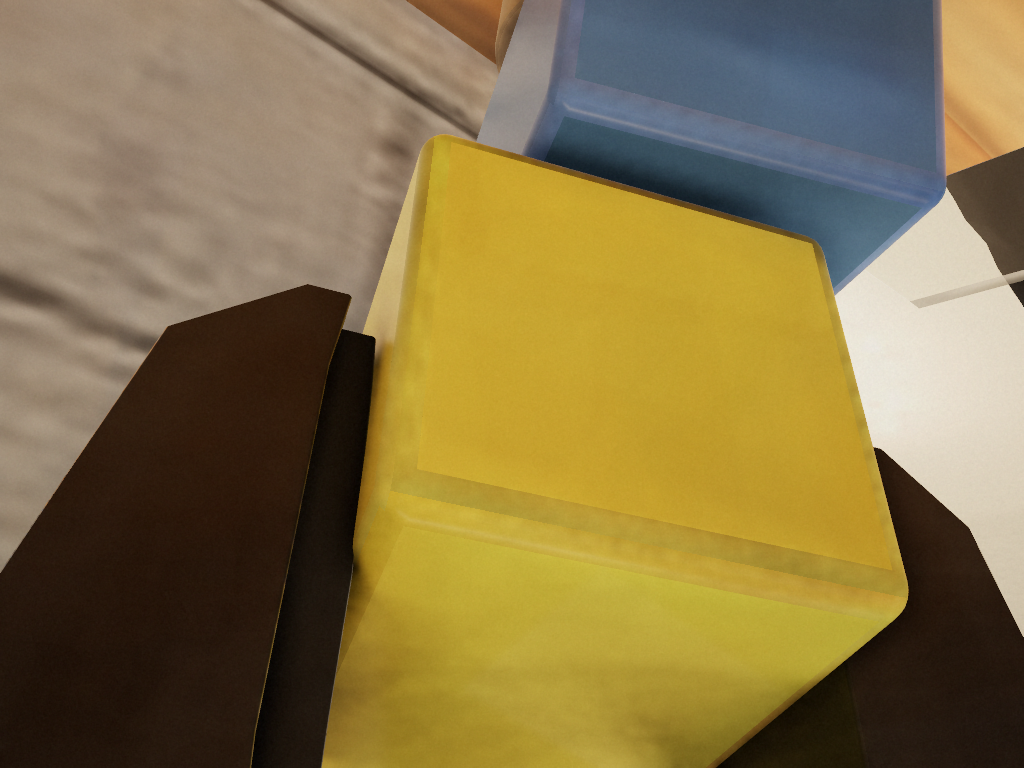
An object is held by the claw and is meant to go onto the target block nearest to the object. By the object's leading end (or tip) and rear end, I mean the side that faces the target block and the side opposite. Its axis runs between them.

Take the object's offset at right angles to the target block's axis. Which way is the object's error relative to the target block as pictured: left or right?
Left

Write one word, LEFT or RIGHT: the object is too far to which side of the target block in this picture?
LEFT

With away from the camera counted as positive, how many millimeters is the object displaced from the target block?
-1.1 mm

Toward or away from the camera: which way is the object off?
Toward the camera

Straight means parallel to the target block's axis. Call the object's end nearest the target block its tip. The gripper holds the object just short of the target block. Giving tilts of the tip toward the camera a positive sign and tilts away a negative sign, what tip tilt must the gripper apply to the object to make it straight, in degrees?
+18°

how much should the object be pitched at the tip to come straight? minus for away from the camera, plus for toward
+18°

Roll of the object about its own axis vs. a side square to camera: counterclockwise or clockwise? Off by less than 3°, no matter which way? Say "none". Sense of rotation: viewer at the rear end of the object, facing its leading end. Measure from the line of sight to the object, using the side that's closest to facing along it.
Clockwise

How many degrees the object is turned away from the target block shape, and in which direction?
3° clockwise

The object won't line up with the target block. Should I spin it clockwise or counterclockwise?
Spin it 3° counterclockwise.

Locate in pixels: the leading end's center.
[498, 445]

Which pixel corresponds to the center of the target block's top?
[616, 335]

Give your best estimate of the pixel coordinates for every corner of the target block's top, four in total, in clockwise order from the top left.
[553, 93], [960, 203], [651, 465], [411, 414]

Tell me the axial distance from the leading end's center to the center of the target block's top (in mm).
12.2

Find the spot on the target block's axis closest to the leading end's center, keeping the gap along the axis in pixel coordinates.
[603, 463]

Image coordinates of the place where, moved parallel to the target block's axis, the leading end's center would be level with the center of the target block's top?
[517, 317]
